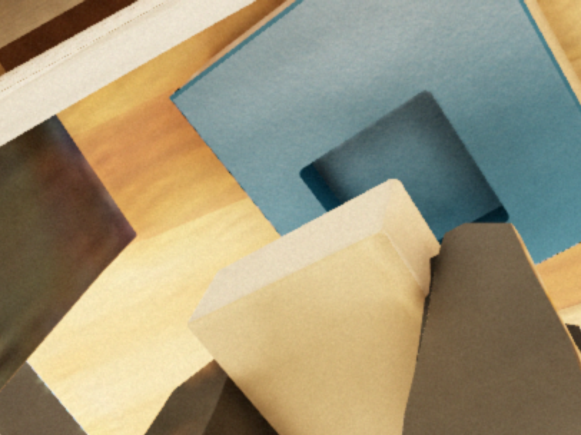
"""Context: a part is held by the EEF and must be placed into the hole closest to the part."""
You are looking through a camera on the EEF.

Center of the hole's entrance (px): [404, 195]
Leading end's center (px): [361, 310]
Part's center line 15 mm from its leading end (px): [343, 376]
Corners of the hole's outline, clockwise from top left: [296, 172], [427, 87], [511, 219], [384, 287]
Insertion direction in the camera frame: [0.12, -0.57, 0.81]
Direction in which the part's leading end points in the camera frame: [0.12, -0.57, 0.81]
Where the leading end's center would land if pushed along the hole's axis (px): [403, 155]
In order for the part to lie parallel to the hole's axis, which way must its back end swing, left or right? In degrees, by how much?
0°
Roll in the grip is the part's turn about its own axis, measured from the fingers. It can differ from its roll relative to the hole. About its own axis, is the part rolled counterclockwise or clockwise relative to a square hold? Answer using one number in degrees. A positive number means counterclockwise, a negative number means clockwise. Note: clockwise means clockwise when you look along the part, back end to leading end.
-1
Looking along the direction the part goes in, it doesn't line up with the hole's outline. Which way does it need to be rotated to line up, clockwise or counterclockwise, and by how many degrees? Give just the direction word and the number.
counterclockwise 3
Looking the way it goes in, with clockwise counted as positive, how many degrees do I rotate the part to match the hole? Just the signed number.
-3
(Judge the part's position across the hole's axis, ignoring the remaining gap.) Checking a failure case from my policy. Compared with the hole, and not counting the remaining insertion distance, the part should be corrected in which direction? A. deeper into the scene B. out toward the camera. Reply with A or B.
A
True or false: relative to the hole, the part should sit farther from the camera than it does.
True
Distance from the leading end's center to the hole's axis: 8.5 mm
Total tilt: 0°
